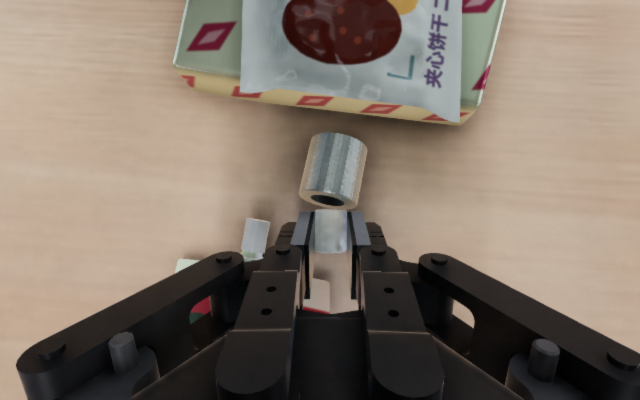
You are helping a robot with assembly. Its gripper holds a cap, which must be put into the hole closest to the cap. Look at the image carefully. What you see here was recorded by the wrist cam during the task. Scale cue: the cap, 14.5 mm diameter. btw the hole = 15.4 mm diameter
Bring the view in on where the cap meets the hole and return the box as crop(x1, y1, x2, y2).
crop(300, 170, 400, 270)
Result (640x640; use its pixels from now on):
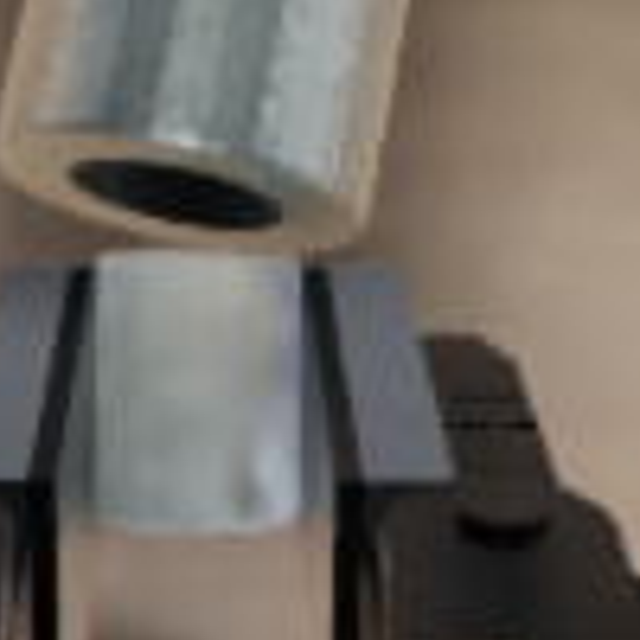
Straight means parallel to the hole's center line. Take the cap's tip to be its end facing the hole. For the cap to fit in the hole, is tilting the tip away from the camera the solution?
Yes
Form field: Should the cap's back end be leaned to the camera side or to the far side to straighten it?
The back end should be leaned 15° to the camera side.
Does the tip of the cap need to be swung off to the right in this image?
Yes.
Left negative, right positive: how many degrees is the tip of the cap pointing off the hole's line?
-11°
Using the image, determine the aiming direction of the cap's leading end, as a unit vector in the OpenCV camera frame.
[0.01, -1.00, 0.00]
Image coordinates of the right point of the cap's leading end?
(301,255)
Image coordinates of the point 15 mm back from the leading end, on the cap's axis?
(195,467)
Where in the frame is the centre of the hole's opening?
(176,196)
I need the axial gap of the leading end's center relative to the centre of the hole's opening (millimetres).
3.4 mm
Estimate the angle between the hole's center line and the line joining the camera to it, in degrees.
75 degrees
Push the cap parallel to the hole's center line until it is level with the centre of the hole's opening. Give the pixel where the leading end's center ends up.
(206,208)
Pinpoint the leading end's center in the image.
(197,254)
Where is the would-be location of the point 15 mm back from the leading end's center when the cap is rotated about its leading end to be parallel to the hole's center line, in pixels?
(154,462)
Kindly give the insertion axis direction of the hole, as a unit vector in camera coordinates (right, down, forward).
[0.20, -0.95, 0.25]
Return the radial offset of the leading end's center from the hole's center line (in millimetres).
2.8 mm
